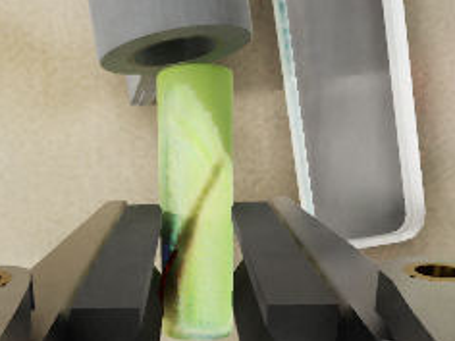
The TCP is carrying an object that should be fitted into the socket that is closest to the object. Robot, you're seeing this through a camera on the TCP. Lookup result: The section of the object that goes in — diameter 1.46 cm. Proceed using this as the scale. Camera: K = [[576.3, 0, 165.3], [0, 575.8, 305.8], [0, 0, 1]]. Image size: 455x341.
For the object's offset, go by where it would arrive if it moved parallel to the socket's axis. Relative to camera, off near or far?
Far
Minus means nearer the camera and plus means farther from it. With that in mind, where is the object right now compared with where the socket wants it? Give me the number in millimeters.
+5 mm
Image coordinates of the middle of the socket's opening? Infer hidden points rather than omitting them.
(175, 52)
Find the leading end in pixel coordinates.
(194, 72)
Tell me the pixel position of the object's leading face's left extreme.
(156, 73)
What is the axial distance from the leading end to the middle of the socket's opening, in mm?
3
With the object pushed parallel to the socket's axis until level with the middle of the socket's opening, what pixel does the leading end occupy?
(192, 56)
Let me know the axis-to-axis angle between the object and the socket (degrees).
8
